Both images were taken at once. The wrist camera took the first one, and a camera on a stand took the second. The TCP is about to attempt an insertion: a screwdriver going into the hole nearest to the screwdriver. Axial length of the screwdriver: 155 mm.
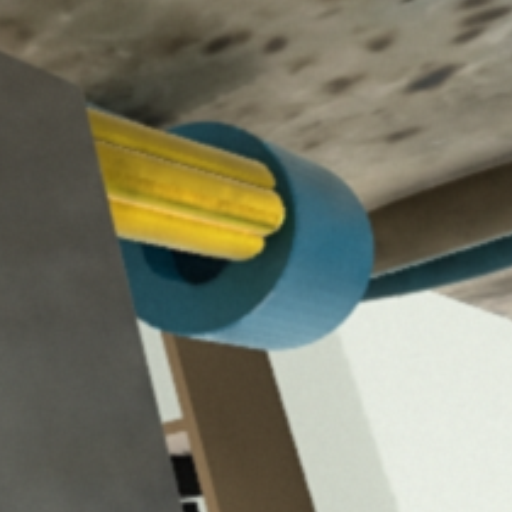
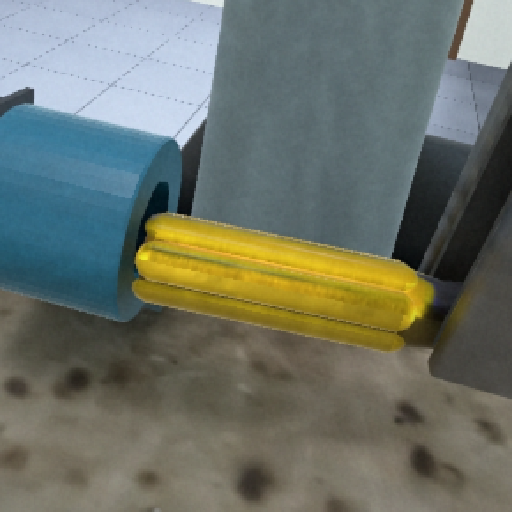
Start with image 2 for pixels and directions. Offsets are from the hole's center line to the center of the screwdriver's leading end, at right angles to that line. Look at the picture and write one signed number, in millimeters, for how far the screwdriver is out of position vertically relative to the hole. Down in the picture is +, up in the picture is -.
+4.7 mm
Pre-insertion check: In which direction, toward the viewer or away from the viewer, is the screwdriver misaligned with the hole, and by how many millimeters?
Toward the viewer, 9.3 mm
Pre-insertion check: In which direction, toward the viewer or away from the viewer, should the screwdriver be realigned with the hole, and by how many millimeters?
Away from the viewer, 9.3 mm
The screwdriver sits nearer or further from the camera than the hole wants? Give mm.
Nearer, 9.3 mm.
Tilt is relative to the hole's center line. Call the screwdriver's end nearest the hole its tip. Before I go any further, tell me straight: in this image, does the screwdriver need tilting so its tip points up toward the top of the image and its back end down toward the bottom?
Yes
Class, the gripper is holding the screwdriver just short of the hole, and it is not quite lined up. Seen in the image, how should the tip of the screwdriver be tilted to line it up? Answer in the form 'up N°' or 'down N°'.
up 2°
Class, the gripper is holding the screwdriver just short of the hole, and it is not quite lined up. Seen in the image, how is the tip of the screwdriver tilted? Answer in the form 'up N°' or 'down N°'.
down 2°
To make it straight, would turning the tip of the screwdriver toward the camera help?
No
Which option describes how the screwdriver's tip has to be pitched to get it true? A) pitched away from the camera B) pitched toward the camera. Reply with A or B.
A
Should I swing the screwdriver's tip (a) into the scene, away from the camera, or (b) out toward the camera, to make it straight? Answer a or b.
a
